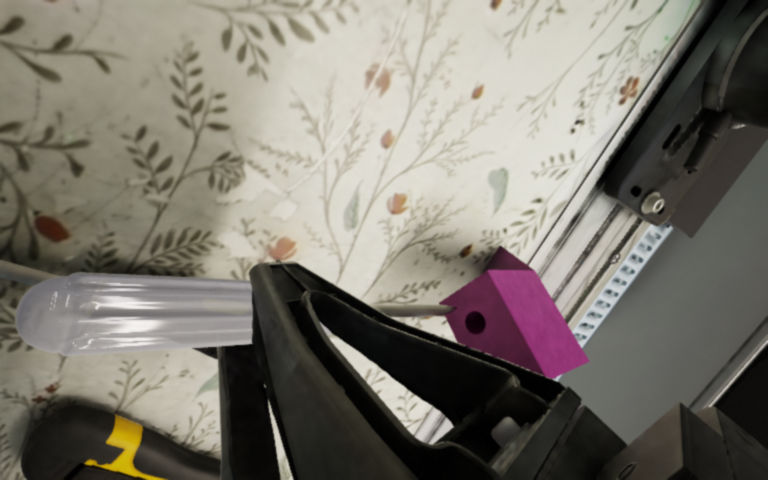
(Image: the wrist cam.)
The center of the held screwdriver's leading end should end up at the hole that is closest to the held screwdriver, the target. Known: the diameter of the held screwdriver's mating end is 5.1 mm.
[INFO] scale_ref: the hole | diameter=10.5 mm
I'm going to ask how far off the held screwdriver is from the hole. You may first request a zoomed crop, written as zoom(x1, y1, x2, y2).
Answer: zoom(390, 240, 520, 370)
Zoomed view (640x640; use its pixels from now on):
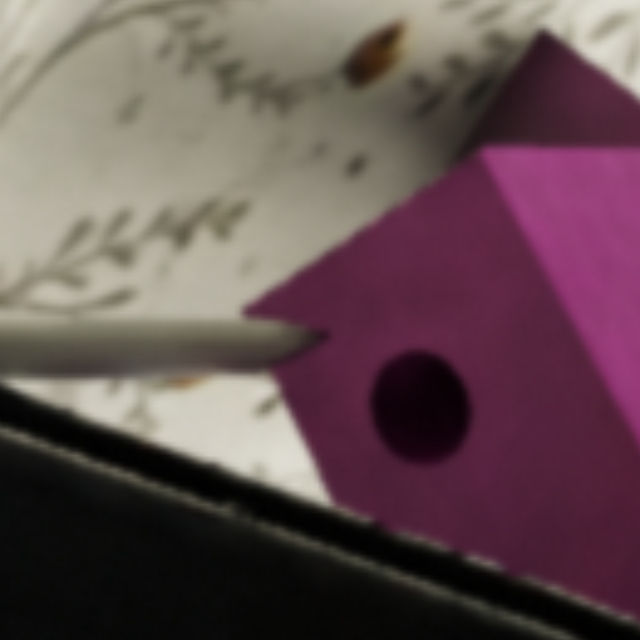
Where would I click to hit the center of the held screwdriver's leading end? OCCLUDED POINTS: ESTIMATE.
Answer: (309, 346)
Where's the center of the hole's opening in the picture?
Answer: (419, 407)
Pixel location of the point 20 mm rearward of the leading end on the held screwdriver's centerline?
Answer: (176, 348)
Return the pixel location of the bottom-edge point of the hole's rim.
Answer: (429, 466)
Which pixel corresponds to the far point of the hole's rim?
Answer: (371, 413)
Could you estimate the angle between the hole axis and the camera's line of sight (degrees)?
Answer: 31.5
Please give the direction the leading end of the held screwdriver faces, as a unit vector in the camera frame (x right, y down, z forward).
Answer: [0.67, 0.12, 0.74]
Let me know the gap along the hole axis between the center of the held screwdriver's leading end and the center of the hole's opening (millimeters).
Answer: 11.2
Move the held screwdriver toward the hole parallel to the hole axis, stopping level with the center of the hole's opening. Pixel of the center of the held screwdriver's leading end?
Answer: (376, 339)
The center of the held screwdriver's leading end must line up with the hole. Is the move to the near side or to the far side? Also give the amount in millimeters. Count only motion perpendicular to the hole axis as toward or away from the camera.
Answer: 3.3 mm to the near side
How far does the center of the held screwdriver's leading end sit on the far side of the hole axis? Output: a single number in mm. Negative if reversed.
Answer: 3.3
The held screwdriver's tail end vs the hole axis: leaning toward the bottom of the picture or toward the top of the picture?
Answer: Up
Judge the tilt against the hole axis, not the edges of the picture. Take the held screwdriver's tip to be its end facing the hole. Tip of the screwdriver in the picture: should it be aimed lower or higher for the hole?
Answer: higher
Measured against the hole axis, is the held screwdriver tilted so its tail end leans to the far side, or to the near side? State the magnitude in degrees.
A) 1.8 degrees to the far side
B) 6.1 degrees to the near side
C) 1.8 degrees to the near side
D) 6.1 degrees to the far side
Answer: C
